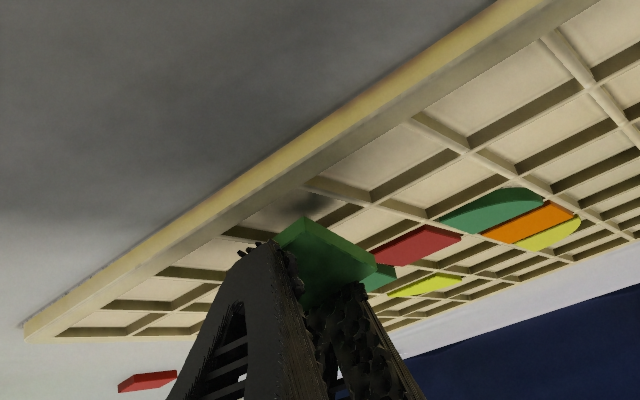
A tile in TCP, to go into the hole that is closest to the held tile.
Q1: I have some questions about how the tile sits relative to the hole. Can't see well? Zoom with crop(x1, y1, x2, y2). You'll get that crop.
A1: crop(180, 50, 480, 350)
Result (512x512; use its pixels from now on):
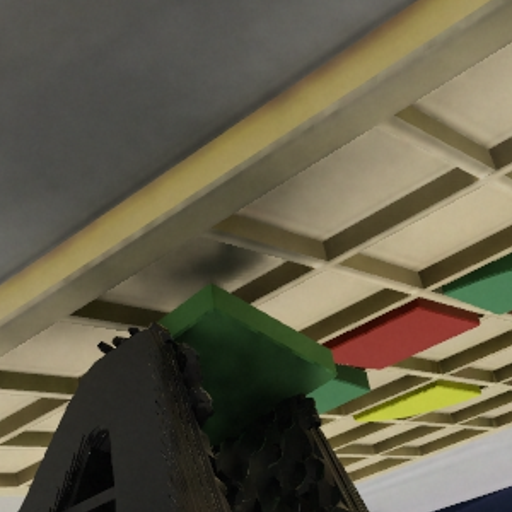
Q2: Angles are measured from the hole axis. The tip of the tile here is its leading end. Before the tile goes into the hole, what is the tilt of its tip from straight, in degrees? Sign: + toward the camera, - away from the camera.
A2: -18°
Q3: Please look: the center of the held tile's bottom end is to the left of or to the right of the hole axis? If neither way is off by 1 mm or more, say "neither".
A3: neither
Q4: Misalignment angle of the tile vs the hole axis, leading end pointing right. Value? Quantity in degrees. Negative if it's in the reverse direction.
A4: +5
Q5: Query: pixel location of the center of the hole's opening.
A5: [194, 291]
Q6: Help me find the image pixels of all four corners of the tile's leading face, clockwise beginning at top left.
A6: [88, 371], [210, 280], [333, 350], [213, 426]
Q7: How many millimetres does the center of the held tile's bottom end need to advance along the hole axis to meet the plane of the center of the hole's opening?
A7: 11.5 mm
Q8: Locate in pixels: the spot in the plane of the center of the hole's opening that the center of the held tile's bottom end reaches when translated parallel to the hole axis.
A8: [196, 290]
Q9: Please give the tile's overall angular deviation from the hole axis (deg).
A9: 19°
